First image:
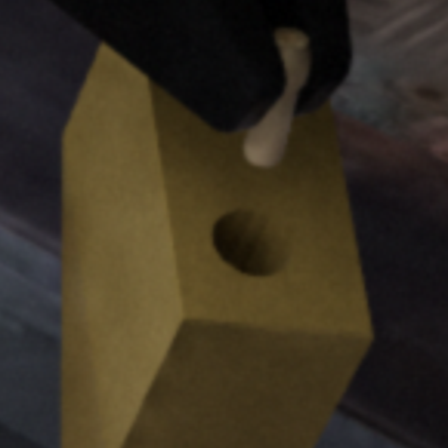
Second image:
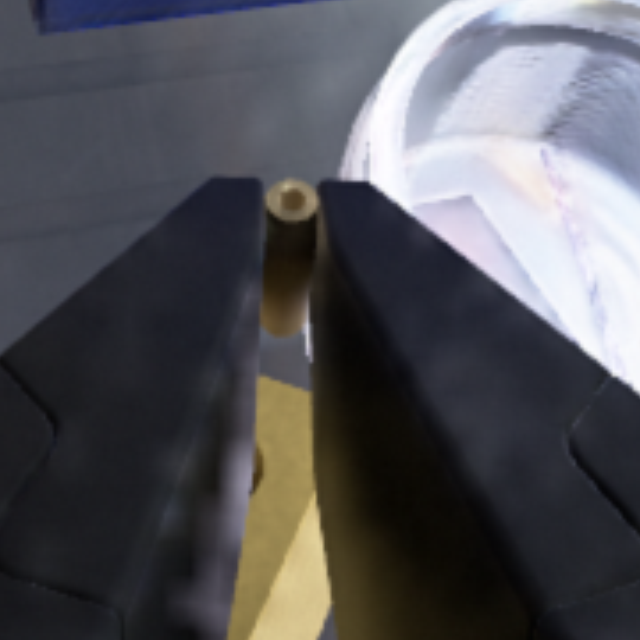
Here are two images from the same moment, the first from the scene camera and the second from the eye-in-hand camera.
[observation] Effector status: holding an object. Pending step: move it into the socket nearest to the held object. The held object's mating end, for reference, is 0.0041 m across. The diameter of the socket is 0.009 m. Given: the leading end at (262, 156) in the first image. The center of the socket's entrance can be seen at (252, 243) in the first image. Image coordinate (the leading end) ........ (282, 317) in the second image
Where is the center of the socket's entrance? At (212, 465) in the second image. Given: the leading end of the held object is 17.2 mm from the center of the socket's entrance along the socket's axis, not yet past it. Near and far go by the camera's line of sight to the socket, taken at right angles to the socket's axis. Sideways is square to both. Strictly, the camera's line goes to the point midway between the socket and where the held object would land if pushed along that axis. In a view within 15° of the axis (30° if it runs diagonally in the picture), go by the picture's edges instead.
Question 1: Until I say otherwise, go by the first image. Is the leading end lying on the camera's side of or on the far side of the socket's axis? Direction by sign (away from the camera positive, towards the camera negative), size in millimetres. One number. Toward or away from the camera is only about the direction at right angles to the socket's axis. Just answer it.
-4.1
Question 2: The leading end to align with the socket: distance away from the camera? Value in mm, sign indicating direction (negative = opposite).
4.1
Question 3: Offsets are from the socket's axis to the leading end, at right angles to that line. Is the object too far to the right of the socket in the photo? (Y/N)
N
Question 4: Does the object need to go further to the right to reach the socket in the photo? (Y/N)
Y
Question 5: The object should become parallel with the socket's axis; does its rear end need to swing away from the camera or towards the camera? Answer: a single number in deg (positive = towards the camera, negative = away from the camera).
9.4
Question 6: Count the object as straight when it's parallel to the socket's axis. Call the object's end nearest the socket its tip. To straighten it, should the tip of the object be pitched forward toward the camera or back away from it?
The tip should be pitched back away from the camera.
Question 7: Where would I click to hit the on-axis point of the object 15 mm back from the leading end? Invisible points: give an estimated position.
(289, 42)
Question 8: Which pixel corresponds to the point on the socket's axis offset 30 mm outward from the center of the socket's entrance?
(338, 67)
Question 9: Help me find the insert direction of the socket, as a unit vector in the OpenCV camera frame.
[-0.28, 0.59, 0.76]
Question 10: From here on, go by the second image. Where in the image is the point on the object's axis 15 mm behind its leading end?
(291, 204)
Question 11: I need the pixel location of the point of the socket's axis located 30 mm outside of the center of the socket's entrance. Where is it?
(225, 192)
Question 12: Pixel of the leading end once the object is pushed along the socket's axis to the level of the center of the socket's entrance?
(270, 464)
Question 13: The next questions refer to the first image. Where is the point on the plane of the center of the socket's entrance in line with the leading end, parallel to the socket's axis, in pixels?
(214, 255)
